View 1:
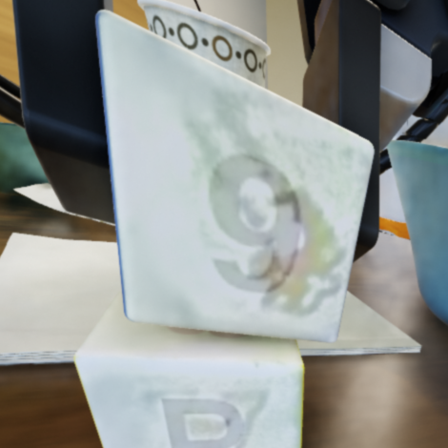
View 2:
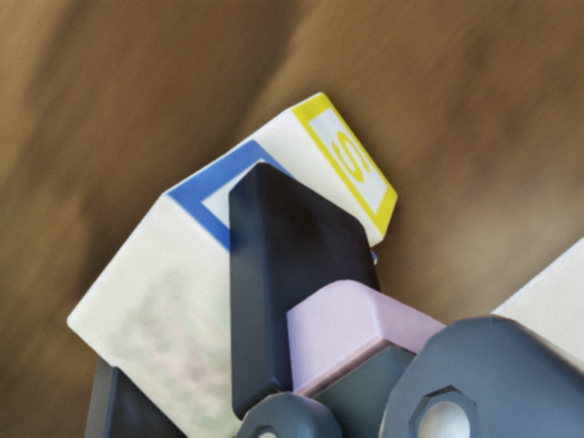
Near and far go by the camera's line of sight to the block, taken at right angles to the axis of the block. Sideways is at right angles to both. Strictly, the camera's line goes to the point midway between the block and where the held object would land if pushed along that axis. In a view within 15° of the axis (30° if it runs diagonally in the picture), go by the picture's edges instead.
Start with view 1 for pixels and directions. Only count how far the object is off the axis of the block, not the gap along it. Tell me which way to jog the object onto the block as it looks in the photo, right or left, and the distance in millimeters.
Left, 4.2 millimeters
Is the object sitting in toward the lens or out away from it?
out
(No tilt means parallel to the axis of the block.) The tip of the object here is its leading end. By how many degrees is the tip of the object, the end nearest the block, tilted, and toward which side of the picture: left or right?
7° to the left
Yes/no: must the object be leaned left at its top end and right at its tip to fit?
yes
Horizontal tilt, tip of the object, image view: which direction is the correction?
Right
